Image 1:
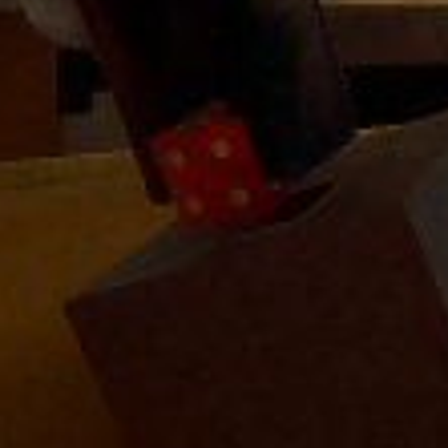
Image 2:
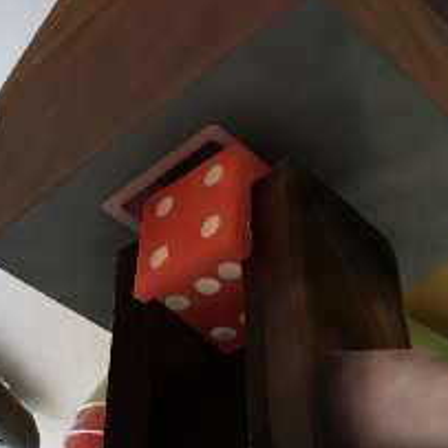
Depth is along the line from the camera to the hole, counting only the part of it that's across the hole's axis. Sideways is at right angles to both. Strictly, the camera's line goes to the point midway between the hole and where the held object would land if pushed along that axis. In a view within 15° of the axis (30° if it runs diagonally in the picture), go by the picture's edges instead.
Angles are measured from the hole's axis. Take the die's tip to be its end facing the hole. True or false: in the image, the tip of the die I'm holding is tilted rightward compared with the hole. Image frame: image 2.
True
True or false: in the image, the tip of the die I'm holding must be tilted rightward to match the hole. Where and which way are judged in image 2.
False
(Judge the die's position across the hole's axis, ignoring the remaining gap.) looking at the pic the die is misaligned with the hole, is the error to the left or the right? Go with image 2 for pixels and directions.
to the right
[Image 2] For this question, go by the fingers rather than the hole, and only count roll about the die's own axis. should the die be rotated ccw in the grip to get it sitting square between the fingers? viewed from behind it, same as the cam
no
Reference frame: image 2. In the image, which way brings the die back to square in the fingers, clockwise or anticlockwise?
clockwise
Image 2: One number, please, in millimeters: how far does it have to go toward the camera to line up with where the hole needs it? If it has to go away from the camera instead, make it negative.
-3 mm
